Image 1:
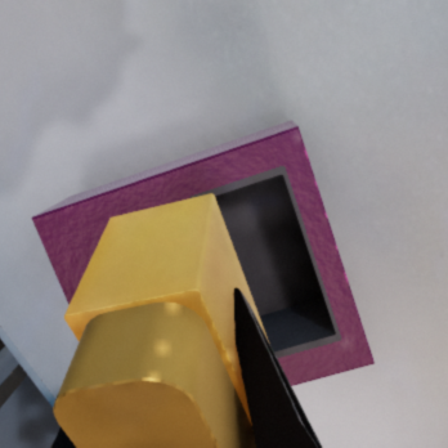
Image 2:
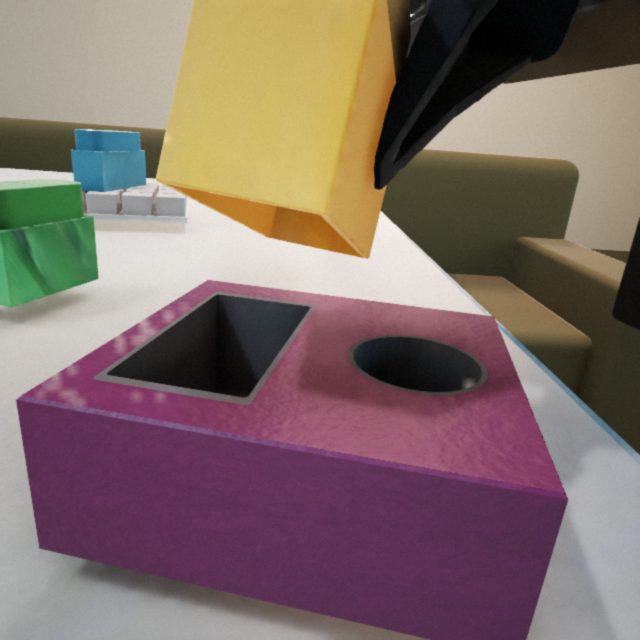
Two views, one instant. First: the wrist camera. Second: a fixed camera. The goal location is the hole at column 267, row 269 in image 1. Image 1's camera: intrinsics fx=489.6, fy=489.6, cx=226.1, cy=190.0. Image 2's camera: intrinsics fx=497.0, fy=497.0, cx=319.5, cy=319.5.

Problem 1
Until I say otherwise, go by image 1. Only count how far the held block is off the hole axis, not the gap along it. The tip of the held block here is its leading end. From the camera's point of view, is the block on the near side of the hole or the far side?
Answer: The near side.
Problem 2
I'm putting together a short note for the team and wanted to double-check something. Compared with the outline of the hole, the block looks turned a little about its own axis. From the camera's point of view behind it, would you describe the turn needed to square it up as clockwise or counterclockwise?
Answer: Counterclockwise
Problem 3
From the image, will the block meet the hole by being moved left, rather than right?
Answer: No
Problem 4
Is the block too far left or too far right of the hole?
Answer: left
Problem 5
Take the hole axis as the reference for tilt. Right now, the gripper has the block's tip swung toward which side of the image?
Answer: Left
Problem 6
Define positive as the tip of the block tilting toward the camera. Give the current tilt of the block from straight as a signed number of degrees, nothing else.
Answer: 18.9
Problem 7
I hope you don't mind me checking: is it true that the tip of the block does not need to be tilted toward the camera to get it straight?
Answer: Yes
